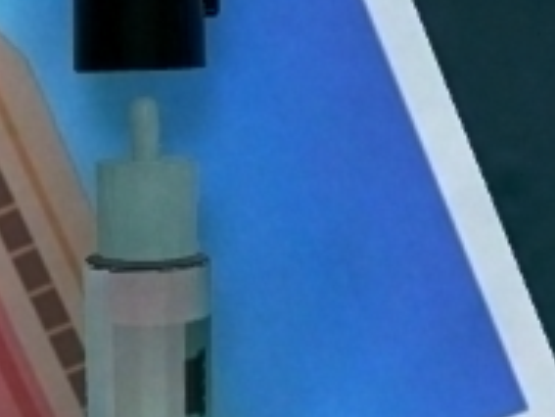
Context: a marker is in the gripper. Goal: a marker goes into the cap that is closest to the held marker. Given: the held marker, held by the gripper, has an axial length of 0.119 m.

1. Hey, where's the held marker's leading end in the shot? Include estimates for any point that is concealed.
(144, 95)
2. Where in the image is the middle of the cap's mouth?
(140, 69)
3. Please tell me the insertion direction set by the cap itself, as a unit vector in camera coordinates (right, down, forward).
[-0.03, -0.98, -0.18]
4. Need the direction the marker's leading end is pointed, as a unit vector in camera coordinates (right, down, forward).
[-0.02, -0.98, -0.18]
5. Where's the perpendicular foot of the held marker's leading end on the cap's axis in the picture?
(140, 95)
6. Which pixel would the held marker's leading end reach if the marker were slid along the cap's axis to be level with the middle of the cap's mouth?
(143, 70)
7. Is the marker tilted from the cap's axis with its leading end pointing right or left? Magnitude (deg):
right, 1°
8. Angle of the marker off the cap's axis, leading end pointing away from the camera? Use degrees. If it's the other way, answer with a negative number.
0
